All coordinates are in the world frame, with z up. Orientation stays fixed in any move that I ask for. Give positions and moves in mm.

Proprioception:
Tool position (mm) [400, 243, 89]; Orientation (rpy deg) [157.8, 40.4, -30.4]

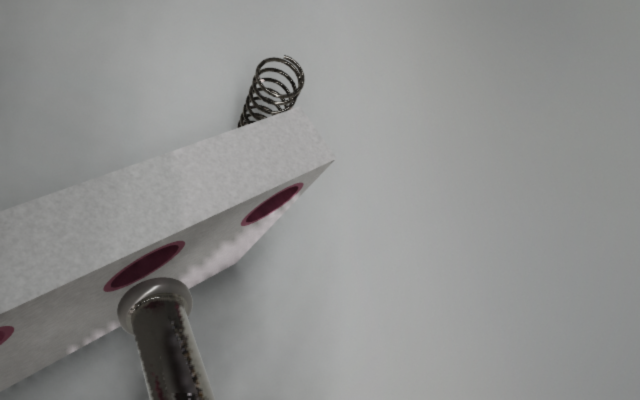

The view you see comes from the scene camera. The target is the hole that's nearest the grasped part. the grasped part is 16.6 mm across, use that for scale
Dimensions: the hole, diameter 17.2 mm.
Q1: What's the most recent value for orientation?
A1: [157.8, 40.4, -30.4]
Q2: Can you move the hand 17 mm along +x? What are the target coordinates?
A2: [417, 243, 89]
